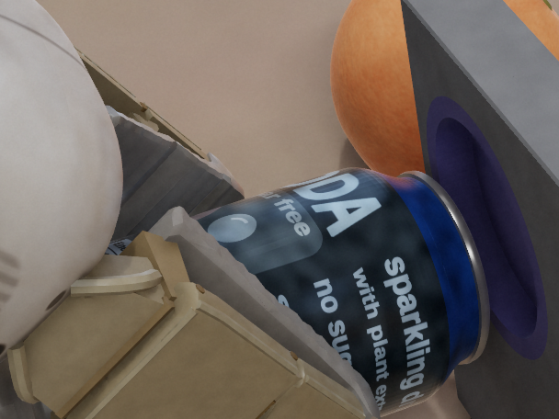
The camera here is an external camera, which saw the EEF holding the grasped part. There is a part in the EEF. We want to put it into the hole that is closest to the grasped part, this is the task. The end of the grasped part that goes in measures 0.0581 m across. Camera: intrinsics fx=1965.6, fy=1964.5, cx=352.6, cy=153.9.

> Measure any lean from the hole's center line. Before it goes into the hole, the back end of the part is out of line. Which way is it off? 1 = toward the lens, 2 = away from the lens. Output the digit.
1
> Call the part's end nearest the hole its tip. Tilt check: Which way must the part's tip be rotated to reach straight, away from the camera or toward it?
The tip must be rotated 9° toward the camera.
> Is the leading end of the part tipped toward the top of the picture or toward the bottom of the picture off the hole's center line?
Down
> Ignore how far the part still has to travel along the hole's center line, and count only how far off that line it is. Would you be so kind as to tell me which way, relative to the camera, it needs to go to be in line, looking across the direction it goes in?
Toward the camera
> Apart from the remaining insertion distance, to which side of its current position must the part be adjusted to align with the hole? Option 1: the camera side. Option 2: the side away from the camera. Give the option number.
1
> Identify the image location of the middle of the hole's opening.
(484, 228)
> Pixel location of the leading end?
(440, 266)
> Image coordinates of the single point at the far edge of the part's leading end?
(404, 278)
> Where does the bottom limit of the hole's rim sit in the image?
(526, 338)
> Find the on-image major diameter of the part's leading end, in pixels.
200 px
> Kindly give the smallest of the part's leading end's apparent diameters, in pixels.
79 px
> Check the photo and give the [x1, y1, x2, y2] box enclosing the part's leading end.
[393, 169, 491, 361]
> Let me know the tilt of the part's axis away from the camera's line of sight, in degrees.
67°
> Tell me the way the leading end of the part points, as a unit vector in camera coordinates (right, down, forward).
[0.89, -0.27, 0.37]
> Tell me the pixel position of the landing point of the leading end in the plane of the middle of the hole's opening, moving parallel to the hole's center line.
(459, 259)
